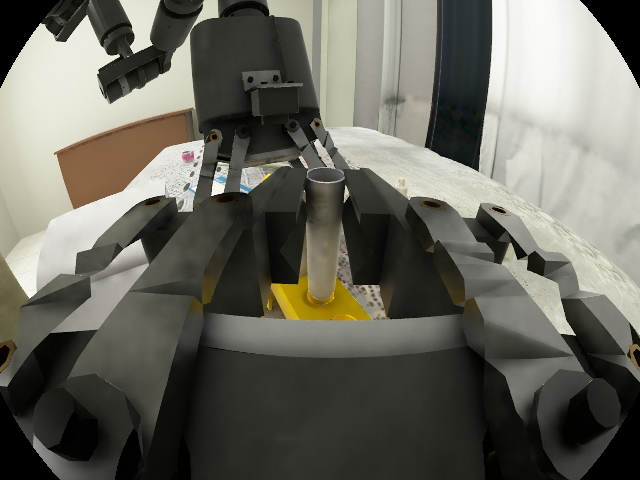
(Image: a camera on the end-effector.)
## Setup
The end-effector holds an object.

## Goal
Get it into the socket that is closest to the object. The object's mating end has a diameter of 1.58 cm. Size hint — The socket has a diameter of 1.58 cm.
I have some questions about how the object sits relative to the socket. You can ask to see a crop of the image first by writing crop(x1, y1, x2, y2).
crop(260, 210, 380, 330)
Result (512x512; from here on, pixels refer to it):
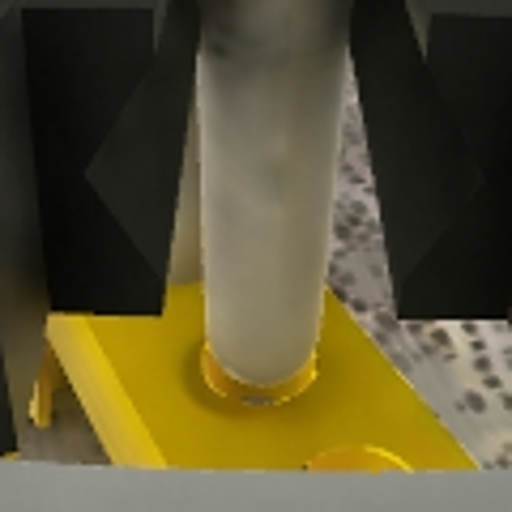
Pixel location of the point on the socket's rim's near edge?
(257, 402)
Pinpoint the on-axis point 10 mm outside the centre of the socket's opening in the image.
(260, 310)
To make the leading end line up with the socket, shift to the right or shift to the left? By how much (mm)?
left, 0.4 mm
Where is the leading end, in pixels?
(261, 355)
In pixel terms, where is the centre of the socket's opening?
(259, 360)
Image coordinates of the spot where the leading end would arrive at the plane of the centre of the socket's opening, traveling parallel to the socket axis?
(261, 362)
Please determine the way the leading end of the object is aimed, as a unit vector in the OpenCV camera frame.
[-0.02, 0.78, 0.62]
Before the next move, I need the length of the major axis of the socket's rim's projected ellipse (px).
111 px
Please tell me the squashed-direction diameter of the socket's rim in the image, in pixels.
80 px
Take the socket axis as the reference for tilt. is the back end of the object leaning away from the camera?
no
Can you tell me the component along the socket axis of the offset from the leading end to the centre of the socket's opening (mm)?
1.4 mm
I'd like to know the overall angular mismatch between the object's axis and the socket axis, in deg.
4.1°
